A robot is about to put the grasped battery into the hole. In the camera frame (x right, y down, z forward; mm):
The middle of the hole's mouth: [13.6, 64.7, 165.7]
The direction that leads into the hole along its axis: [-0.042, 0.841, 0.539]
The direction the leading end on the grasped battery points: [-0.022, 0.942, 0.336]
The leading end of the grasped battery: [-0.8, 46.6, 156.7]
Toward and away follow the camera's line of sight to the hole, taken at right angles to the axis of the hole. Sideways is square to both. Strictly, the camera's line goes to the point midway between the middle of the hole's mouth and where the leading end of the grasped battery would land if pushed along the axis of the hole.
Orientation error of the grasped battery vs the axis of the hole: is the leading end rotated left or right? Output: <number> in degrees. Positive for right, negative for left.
+2.5

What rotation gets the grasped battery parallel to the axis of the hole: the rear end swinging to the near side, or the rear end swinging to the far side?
near side

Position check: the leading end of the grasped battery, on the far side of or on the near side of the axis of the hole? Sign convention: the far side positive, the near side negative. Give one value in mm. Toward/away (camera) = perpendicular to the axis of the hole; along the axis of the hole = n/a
+0.5

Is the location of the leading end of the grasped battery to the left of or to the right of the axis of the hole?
left
